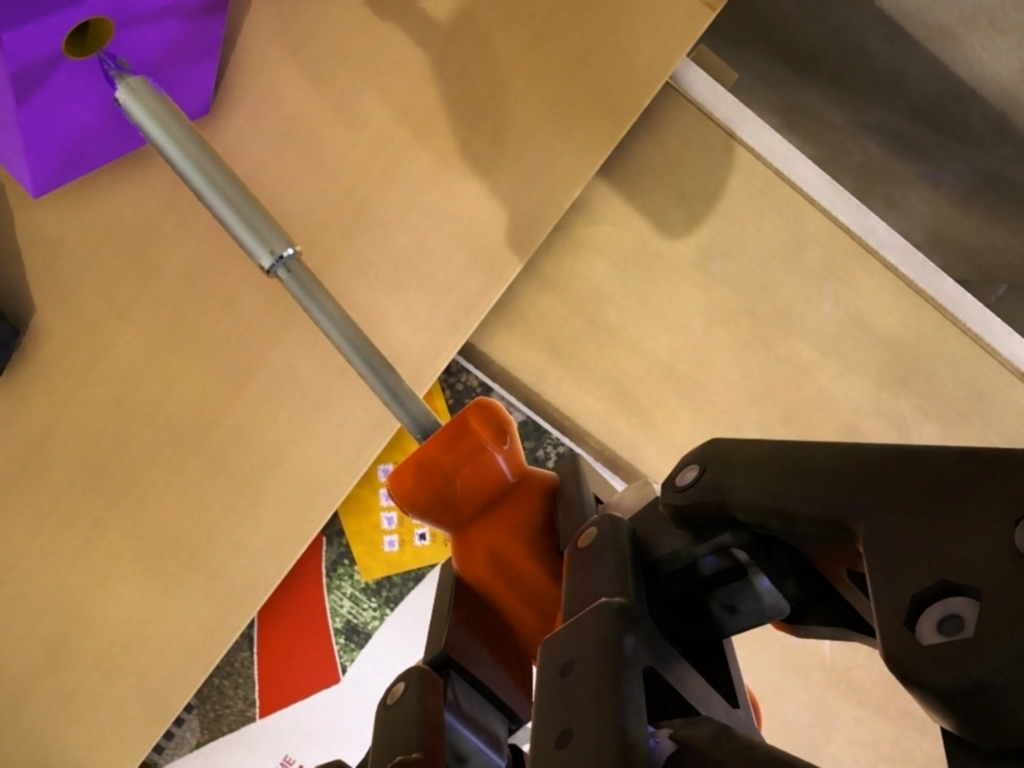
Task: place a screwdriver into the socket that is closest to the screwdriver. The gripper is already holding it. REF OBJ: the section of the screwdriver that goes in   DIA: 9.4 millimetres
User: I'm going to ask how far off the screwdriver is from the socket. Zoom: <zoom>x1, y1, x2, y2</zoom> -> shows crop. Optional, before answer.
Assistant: <zoom>10, 0, 230, 220</zoom>
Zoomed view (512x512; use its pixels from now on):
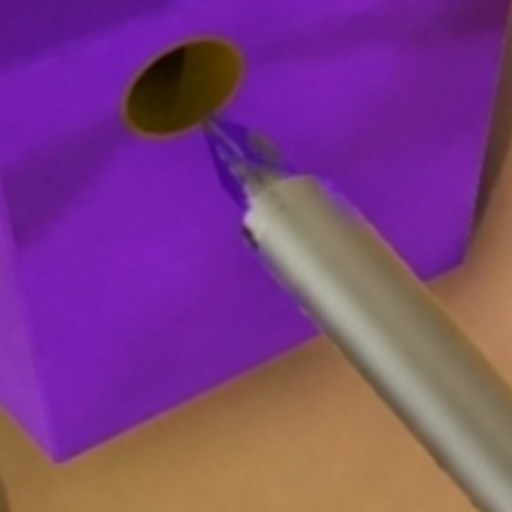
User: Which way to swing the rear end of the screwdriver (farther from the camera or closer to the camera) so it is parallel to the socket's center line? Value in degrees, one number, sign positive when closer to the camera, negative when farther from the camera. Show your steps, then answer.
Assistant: If it were straight, the screwdriver would be seen about 61° from end-on
It's seen about 53° from end-on
Its rear end leans 61 - 53 = 8° closer to the camera, so its leading end points farther from the camera
Final answer: -8
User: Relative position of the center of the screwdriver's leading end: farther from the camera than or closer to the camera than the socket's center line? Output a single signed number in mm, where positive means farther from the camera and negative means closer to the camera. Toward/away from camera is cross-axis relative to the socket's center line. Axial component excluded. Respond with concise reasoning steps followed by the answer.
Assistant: Leading end at [205, 117], socket at [183, 88]
Gap along the axis ≈ 4.6 mm
Pushed straight in, it lands at [166, 74]
Its miss has a component of 22.4 px closer to the camera
Scale that way ≈ 7.18 px/mm
Offset = 22.4 / 7.18 = 3.1 mm
Final answer: -3.1
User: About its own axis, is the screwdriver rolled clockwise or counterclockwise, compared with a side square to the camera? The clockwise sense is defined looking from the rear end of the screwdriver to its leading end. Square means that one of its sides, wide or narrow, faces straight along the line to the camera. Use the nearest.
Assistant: Clockwise
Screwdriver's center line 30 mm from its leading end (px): [430, 377]
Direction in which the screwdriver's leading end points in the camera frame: [-0.66, -0.75, 0.00]
